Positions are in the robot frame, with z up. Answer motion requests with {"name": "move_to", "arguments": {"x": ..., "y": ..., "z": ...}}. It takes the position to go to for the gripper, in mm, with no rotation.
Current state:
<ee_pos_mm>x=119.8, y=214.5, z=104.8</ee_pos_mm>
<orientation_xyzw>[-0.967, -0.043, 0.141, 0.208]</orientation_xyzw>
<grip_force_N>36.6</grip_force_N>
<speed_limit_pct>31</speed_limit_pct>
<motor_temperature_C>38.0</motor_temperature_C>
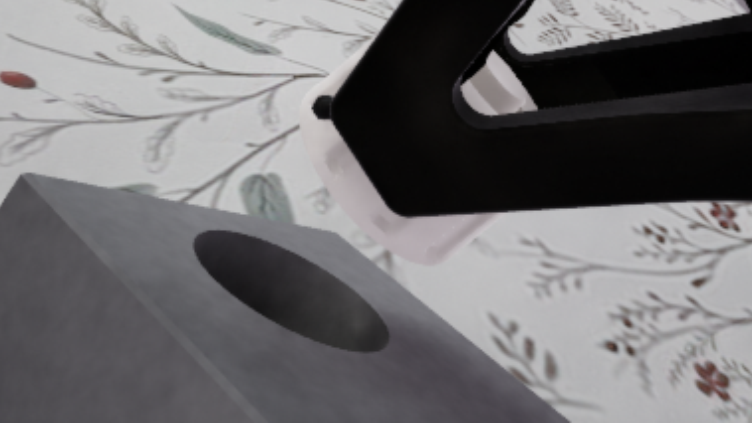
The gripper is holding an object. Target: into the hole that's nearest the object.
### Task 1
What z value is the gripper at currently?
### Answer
104.8 mm
